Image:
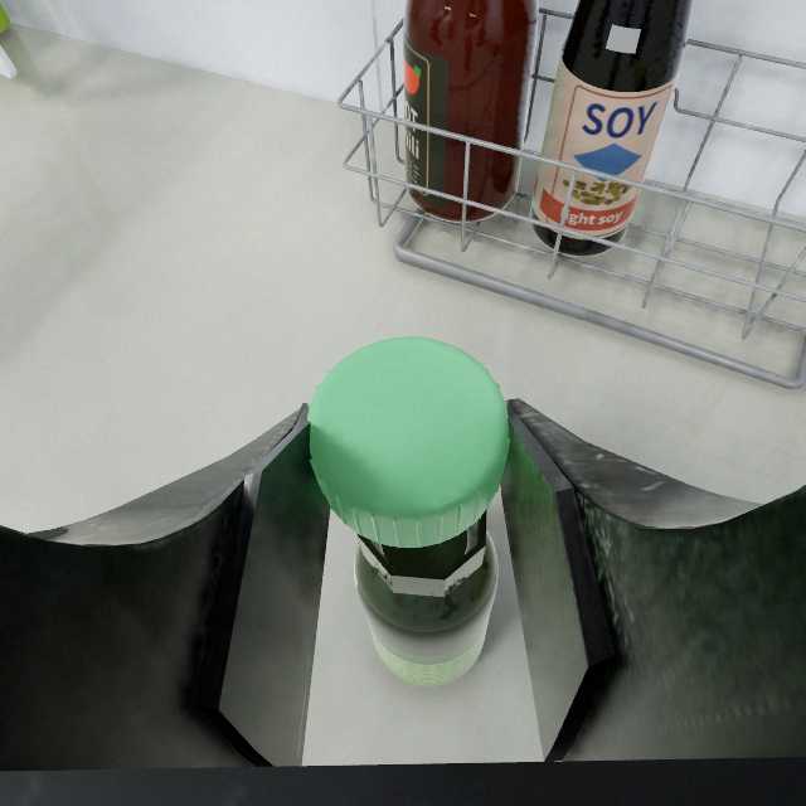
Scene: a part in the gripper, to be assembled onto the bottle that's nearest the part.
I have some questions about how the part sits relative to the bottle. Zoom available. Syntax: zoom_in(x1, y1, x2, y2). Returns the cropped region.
zoom_in(210, 280, 590, 660)
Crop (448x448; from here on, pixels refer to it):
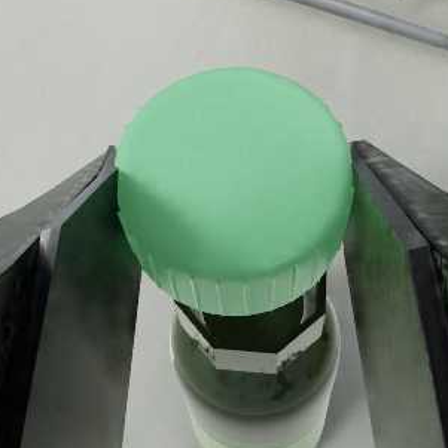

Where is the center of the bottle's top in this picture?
(251, 277)

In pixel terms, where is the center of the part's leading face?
(235, 211)

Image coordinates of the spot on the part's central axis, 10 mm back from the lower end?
(233, 185)

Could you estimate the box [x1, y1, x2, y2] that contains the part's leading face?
[126, 117, 345, 318]

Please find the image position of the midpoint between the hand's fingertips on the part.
(234, 140)

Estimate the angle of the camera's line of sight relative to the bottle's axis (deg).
21

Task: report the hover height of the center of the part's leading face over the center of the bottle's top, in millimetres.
25

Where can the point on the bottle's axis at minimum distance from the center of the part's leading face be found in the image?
(249, 221)

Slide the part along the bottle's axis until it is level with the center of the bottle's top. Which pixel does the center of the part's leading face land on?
(240, 267)

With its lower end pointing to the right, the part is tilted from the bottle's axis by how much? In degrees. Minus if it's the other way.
0

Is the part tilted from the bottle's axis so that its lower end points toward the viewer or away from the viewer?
Away

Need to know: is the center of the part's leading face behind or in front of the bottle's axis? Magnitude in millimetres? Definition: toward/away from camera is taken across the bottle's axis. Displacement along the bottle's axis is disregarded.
2 mm behind

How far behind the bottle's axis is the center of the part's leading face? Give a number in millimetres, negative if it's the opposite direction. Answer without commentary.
2
